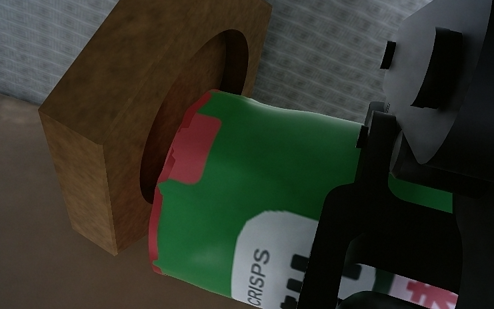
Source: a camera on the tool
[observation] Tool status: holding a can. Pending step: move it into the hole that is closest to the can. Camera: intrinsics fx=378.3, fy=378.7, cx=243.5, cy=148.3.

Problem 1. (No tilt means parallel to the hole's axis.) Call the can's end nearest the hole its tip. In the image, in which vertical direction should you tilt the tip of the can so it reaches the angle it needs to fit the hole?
Up
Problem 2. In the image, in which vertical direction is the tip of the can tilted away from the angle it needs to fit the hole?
Down
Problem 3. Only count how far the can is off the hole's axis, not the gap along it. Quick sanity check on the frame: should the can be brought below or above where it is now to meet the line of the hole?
Above
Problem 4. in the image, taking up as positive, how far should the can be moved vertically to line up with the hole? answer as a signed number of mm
+20.1 mm
